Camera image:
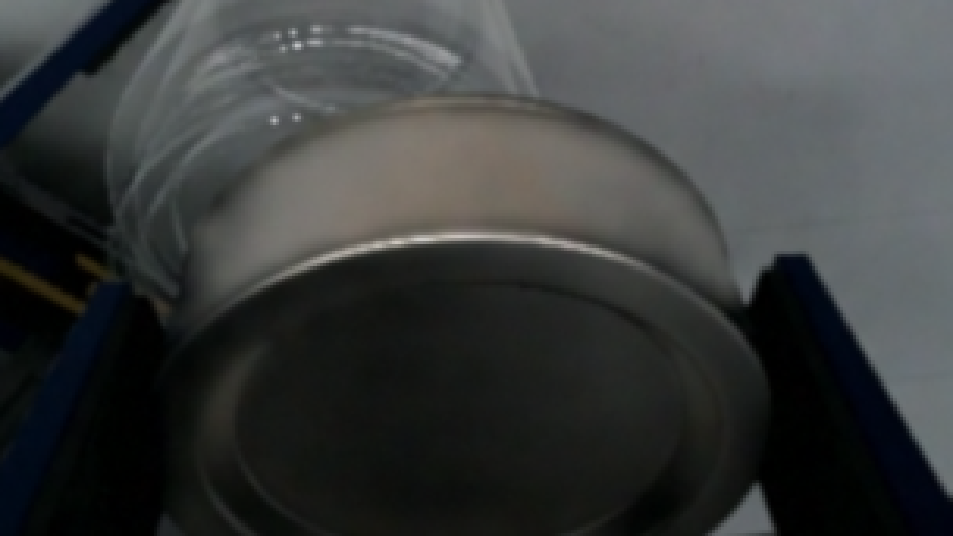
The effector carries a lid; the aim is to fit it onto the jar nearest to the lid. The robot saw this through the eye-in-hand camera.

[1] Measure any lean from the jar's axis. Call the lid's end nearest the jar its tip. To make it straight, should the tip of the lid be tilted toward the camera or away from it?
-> The tip should be tilted 2° away from the camera.

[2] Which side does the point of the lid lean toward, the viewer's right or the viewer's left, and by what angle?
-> The viewer's right, 4°

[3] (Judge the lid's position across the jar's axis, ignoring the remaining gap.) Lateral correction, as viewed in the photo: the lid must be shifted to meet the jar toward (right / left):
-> Left

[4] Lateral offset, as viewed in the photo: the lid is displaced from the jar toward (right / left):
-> Right

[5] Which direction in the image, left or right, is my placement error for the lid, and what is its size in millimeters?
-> Right, 18 mm
